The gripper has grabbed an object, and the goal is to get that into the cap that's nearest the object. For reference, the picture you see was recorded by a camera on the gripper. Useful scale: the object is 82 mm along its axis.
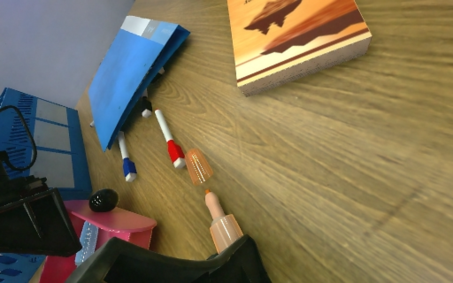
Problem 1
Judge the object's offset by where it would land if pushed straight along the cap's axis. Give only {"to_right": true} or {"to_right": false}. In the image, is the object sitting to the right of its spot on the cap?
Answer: {"to_right": false}
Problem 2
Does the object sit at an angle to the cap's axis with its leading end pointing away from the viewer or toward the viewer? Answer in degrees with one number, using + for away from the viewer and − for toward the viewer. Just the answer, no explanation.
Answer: 2.1
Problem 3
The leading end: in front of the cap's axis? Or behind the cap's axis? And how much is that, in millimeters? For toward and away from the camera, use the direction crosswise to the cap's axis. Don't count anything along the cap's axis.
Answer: Unclear from this view: somewhere between 6.0 mm in front and 6.0 mm behind. I'd look again from closer, or from another side.
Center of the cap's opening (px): (203, 178)
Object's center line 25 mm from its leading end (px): (217, 212)
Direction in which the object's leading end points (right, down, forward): [-0.45, -0.71, 0.54]
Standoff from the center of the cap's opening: 11.1 mm
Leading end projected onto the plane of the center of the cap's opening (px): (202, 180)
